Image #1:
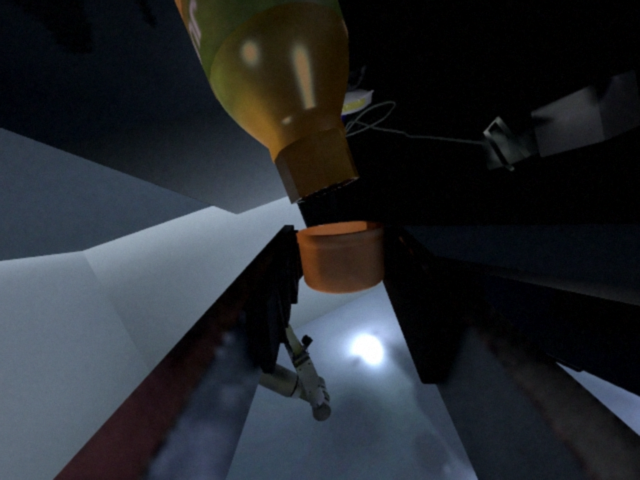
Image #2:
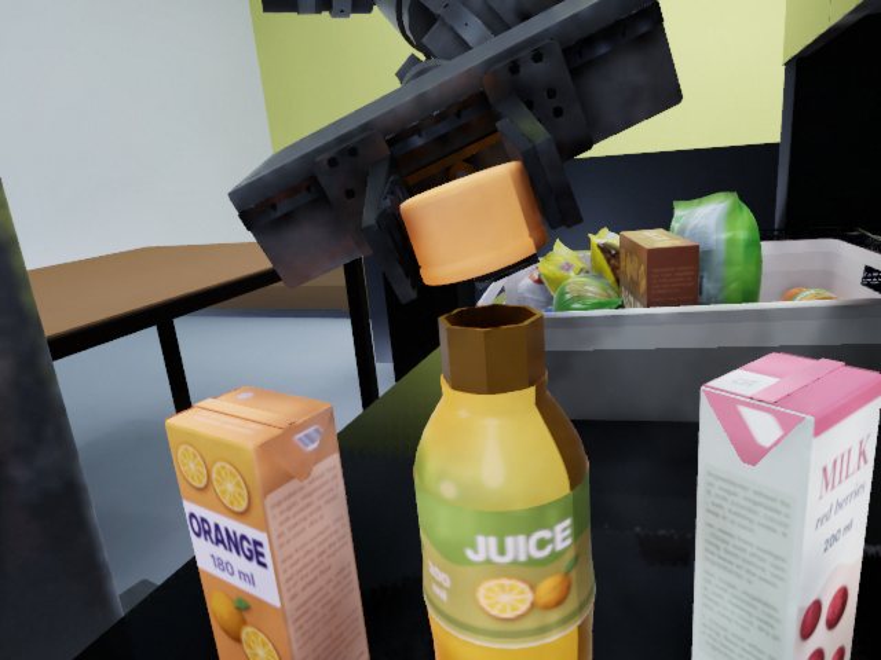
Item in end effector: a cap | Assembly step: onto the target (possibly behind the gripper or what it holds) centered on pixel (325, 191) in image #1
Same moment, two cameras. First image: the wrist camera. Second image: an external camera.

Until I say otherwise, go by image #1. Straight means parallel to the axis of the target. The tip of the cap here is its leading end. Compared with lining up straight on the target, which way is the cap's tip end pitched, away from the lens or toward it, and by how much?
Toward the lens, 2°
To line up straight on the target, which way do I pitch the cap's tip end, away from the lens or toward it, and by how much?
Away from the lens, 2°
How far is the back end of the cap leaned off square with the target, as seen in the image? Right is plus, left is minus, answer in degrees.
-14°
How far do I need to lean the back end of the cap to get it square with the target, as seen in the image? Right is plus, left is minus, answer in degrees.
14°
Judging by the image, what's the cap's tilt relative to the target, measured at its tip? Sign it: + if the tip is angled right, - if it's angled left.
14°
